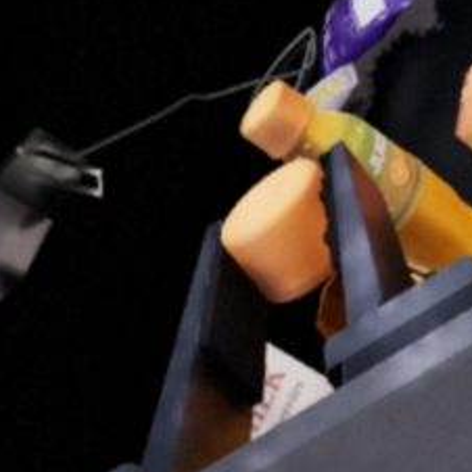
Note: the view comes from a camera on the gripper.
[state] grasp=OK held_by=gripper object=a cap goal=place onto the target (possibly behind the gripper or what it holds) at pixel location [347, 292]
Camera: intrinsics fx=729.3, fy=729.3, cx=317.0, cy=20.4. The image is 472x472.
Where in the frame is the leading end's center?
(312, 253)

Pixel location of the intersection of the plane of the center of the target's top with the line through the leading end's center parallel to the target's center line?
(351, 279)

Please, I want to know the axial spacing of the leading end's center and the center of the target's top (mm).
13

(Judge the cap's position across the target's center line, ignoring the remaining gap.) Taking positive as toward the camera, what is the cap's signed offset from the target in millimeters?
-2 mm

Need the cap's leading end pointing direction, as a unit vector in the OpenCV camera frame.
[0.60, 0.78, 0.19]

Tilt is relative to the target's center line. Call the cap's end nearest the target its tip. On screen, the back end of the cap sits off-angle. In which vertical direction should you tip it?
Down

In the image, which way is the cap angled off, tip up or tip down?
Tip down
